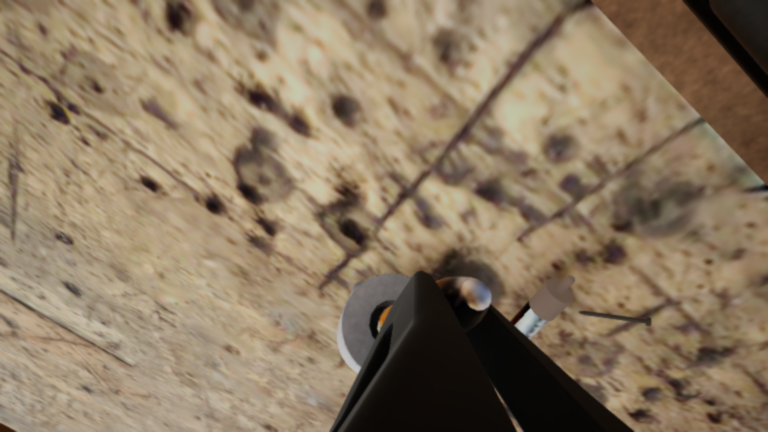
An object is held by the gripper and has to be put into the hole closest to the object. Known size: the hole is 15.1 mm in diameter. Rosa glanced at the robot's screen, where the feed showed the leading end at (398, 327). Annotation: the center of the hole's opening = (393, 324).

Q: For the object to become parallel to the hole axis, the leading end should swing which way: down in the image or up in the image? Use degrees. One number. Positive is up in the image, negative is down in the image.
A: 1.1

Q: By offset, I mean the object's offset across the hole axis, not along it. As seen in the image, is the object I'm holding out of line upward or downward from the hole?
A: downward

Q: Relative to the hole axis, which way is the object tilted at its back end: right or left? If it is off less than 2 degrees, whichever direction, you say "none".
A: Right

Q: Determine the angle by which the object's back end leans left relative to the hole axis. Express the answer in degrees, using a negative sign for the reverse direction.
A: -8.7

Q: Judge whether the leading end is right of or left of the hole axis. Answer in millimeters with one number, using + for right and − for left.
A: 0.6
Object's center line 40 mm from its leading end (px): (461, 303)
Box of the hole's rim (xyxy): [369, 300, 416, 348]
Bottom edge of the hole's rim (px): (393, 349)
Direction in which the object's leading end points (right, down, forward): [-0.30, 0.37, 0.88]
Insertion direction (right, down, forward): [-0.15, 0.37, 0.92]

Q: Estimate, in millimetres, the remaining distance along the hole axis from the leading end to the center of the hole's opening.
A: Unclear from nearly end-on: probably 4 to 17 mm. A look from the side would help.
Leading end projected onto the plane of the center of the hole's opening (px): (395, 329)
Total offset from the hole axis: 1.7 mm
